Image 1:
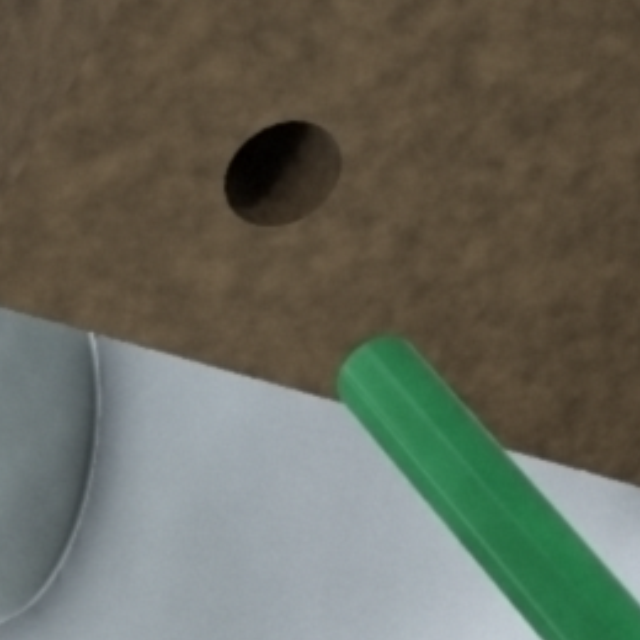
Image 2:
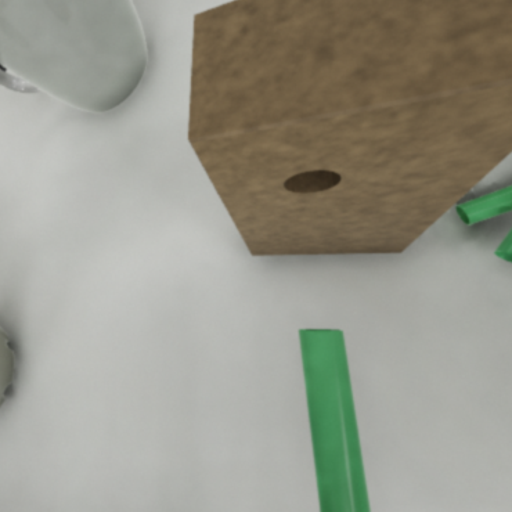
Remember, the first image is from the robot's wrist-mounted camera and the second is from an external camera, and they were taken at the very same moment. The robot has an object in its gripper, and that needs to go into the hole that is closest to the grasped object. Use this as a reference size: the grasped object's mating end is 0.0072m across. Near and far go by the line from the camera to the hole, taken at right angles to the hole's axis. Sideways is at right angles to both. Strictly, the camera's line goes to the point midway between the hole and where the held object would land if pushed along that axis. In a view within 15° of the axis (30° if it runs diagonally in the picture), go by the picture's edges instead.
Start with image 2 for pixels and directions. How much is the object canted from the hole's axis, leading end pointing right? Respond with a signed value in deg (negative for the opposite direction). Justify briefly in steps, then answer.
Leading end at [319, 329]
20 mm back along its center line: [337, 454]
If it were straight, that would be at [328, 455]
The difference has a component of 8.6 px right
At about 7.2 px/mm, that's 8.6 / 7.2 = 1.2 mm
Its tail end leans asin(1.2 / 20) = 3° that way, so its leading end points left
=> -3

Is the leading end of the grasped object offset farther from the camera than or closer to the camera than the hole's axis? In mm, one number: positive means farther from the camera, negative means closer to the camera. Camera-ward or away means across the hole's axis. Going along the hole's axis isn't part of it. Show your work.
Image 2: leading end at [319, 329], hole at [311, 182]
Image 1: leading end at [376, 373], hole at [283, 174]
Let g be the gap along the axis, d the offset away from image 2's camera, and s the offset to the right in image 2
s ≈ -0.4 mm
In image 2 it looks 26.9 mm out along the axis: 0.9 g + 0.43 d = 26.9
In image 1 it looks -2.9 mm across the axis (right is positive): 0.54 d + 0.84 s = -2.9
Solving: g = 32.2 mm, d = -4.7 mm
=> -4.7

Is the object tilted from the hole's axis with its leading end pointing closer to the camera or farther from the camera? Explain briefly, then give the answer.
If it were straight, the object would be seen about 88° from end-on
It's seen about 92° from end-on
Its tail end leans 92 - 88 = 4° farther from the camera, so its leading end points closer to the camera
=> Closer
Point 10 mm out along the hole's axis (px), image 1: [325, 234]
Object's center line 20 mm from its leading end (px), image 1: [500, 516]
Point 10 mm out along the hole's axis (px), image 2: [314, 224]
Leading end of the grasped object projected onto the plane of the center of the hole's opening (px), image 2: [308, 173]
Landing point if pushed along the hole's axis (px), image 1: [236, 164]

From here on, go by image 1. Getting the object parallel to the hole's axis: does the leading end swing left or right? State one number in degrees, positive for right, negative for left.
5

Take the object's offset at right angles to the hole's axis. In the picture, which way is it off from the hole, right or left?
left

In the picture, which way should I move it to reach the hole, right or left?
right
